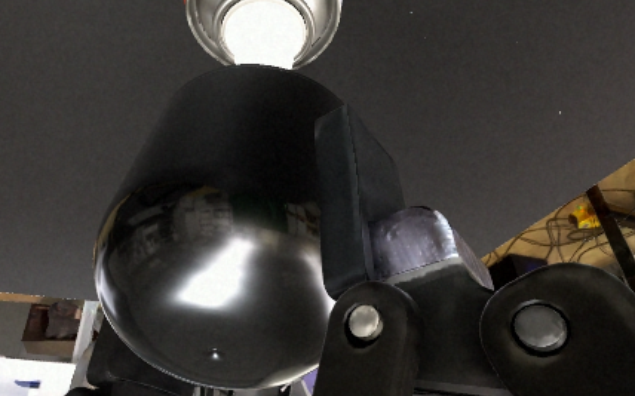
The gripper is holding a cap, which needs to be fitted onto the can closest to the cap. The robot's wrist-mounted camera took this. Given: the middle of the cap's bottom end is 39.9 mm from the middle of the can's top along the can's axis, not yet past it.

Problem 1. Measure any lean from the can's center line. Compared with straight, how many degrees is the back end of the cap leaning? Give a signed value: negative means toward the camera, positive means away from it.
-15.2°
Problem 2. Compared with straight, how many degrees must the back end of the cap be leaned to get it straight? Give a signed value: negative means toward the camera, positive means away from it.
+15.2°
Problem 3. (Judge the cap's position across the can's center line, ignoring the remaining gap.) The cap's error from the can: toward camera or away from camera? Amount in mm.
Toward camera, 2.4 mm.
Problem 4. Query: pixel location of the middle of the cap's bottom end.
[261, 163]
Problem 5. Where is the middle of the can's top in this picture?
[263, 63]
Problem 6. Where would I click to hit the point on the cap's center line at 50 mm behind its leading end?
[217, 341]
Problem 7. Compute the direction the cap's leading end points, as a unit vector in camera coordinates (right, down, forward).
[0.09, -0.64, 0.76]
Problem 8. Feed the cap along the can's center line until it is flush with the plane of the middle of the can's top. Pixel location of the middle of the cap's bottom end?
[261, 57]
